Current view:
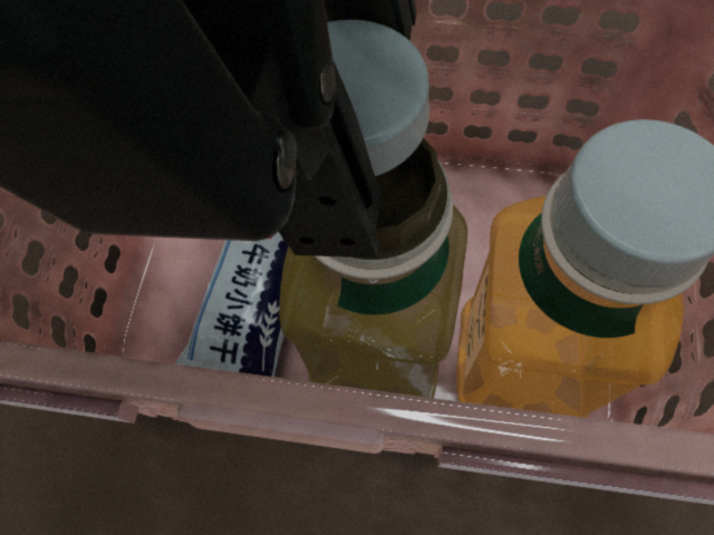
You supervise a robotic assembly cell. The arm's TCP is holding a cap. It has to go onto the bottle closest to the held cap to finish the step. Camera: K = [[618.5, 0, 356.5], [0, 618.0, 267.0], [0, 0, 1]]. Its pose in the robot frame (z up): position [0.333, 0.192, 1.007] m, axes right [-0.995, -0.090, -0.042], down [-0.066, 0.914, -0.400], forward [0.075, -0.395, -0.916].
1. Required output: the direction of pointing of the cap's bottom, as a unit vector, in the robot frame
[-0.02, 0.02, -1.00]
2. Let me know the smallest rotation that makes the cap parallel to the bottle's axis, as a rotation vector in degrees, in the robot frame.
[-1, -1, 0]
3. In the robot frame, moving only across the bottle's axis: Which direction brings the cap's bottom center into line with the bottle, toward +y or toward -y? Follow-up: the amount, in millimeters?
+y, 14.5 mm
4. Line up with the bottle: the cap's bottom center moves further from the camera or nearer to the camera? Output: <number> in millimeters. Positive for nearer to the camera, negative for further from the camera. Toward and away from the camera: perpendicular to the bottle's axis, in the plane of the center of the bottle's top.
15.3
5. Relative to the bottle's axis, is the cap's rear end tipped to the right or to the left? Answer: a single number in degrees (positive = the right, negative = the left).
-1
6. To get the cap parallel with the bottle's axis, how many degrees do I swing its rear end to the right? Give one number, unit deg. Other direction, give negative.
1
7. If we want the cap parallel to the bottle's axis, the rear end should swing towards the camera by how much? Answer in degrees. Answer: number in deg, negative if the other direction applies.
1
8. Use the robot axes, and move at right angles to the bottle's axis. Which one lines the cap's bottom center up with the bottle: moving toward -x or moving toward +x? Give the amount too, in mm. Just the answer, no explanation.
-x, 6.7 mm
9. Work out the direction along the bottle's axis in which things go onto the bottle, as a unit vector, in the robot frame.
[0.00, 0.00, -1.00]
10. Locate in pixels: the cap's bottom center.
(349, 114)
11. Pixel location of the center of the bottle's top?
(372, 173)
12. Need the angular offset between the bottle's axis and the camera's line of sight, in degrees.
32°
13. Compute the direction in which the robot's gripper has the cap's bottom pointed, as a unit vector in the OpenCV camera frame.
[0.06, 0.42, 0.91]
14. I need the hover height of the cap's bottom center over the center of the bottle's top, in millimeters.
3.2 mm
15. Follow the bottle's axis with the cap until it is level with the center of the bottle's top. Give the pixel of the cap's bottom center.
(350, 122)
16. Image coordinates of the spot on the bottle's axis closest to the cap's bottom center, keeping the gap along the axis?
(372, 165)
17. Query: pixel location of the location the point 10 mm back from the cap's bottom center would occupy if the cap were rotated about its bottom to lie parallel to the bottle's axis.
(347, 87)
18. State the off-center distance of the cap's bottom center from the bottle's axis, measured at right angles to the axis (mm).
16.0 mm
